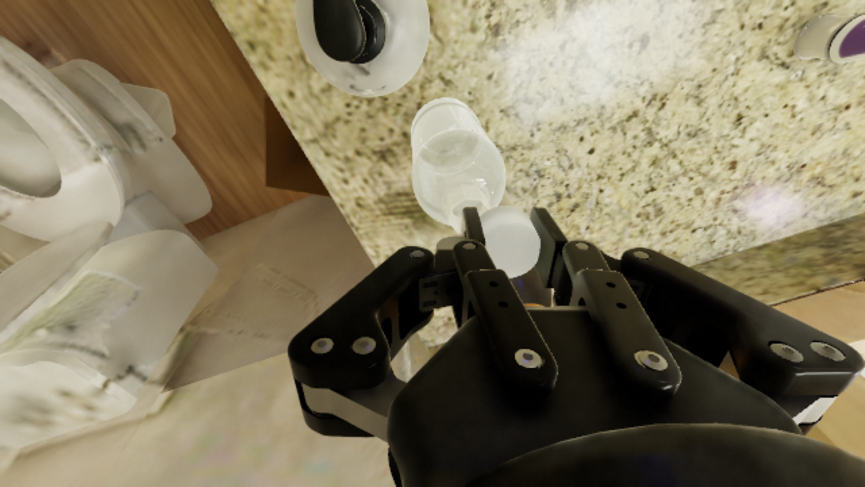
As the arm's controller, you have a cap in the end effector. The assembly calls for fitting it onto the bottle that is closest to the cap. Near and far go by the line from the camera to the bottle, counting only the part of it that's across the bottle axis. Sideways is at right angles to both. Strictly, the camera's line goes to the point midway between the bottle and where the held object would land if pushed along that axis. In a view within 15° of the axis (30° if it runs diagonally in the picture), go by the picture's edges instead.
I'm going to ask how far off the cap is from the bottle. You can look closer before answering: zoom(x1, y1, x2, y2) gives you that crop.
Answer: zoom(420, 150, 560, 290)
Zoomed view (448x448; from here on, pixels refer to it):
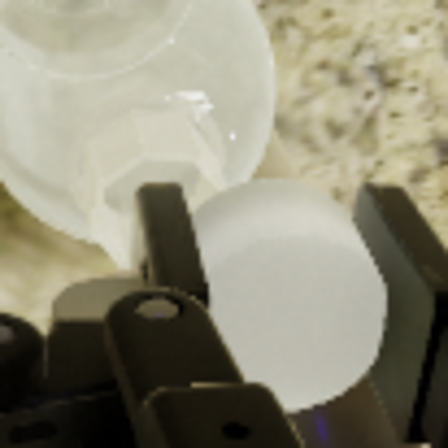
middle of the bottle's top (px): (160, 213)
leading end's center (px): (263, 267)
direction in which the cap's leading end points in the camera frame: [0.00, -0.48, 0.88]
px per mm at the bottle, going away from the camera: 5.3
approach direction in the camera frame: [-0.06, -0.55, 0.83]
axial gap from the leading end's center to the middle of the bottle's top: 18.9 mm
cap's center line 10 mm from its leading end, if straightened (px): (279, 304)
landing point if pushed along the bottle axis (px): (237, 206)
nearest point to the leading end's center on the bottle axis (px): (179, 275)
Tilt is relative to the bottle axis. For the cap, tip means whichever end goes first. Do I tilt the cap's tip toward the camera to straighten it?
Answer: Yes.
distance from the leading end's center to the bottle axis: 12.7 mm
